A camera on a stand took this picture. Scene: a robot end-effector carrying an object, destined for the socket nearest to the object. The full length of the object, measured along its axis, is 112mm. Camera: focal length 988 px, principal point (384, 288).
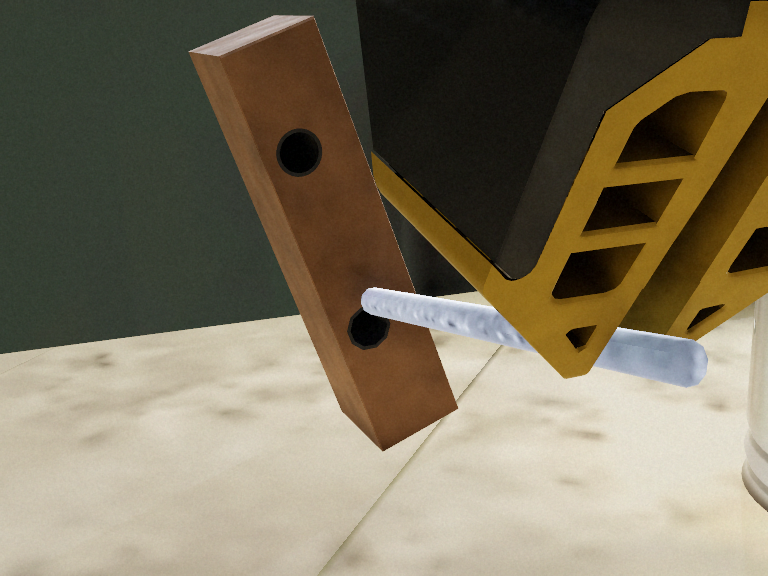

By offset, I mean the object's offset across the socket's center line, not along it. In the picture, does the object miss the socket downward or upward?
It misses upward in the picture.
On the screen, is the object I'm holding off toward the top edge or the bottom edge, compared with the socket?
top
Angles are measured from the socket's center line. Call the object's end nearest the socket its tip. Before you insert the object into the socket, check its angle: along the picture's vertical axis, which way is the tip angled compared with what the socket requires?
Down
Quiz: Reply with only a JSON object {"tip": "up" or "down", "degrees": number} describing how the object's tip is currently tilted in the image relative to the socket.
{"tip": "down", "degrees": 11}
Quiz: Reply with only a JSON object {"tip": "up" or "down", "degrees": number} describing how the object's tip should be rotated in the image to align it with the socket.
{"tip": "up", "degrees": 11}
